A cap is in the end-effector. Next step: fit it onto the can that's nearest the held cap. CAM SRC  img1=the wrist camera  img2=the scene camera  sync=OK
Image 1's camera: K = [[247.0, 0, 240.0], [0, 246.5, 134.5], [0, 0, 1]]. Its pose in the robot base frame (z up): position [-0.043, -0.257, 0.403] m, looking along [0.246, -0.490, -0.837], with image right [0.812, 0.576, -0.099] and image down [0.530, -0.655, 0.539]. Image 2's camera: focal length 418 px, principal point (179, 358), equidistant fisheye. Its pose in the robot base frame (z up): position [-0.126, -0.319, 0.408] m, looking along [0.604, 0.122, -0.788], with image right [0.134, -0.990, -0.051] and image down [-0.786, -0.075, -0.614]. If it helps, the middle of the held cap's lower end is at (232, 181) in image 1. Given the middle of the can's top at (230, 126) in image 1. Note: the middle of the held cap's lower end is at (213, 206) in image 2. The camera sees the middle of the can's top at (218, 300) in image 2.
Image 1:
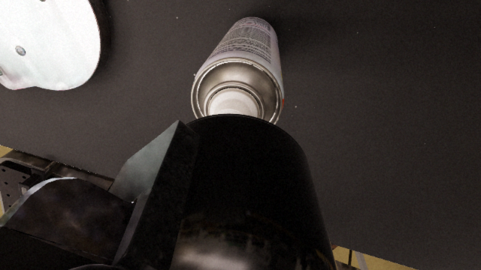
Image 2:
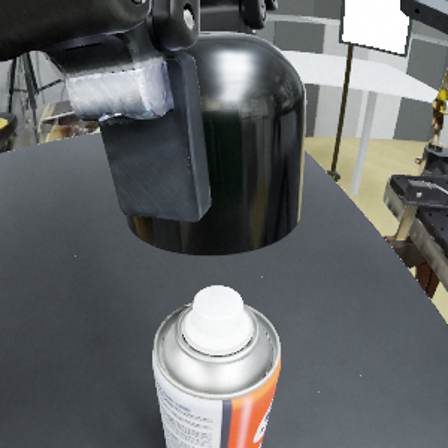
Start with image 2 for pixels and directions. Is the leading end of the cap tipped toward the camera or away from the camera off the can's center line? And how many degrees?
Toward, 3°
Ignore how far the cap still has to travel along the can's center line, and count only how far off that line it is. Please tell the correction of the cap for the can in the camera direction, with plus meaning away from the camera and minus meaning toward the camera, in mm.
-5.1 mm
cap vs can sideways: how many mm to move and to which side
2.0 mm, right
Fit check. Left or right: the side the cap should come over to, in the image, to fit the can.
Right
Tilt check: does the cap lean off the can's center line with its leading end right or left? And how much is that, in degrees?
Right, 2°
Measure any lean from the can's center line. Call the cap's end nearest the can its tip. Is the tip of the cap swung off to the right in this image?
Yes.
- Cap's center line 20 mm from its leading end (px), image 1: (227, 230)
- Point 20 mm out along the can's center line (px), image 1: (223, 151)
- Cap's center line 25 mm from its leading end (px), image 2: (209, 130)
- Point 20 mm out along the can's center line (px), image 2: (219, 256)
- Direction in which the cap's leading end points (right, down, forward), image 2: [0.08, 0.65, 0.76]
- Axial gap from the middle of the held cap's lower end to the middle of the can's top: 35.3 mm
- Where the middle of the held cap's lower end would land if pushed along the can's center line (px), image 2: (212, 290)
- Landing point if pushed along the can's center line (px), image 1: (241, 128)
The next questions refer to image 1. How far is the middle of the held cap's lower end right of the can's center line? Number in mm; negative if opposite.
5.5
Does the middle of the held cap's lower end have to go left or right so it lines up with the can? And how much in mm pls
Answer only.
Left, 5.5 mm
